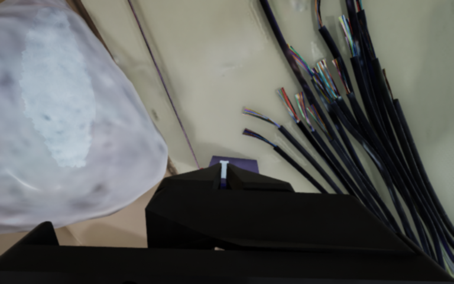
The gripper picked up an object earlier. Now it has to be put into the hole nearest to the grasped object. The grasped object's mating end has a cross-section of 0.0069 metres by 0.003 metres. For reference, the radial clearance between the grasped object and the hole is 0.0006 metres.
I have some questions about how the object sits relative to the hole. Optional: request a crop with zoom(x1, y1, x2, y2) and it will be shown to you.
zoom(160, 110, 260, 210)
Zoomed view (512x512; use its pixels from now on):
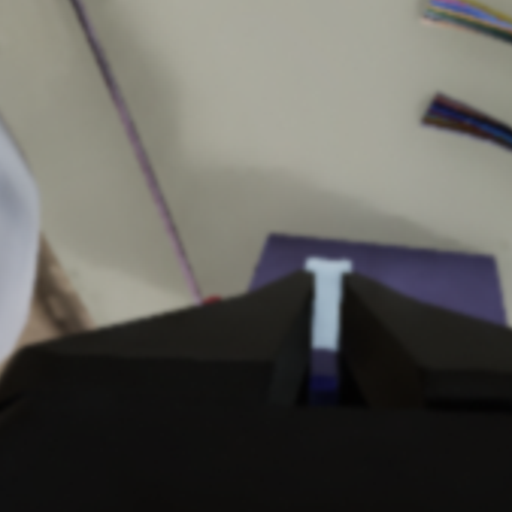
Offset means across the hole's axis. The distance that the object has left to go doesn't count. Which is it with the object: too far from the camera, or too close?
Too far from the camera, 1.6 mm.
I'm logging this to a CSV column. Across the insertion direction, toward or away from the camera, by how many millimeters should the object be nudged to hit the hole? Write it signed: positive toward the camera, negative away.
1.6
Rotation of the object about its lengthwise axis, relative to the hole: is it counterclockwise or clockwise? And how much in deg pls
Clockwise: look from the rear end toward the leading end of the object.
Can't tell exactly from this view: probably between 5.0 deg clockwise and 24.0 deg counterclockwise. A closer look or another angle would help.
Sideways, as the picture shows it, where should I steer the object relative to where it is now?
Further left
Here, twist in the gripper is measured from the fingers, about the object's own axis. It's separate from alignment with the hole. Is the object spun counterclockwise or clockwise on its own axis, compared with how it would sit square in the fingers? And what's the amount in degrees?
Unclear from this view: probably between 14.0 deg clockwise and 15.0 deg counterclockwise. A closer look or another angle would help.
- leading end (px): [324, 347]
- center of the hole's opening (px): [309, 381]
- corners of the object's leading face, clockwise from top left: [303, 339], [347, 344], [345, 354], [301, 349]
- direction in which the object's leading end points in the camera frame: [-0.08, 0.95, 0.32]
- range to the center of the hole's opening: 14.7 cm
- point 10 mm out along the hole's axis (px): [314, 322]
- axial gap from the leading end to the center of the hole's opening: 0.0051 m
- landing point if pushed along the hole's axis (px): [322, 376]
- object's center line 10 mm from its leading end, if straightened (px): [329, 287]
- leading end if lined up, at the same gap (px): [311, 351]
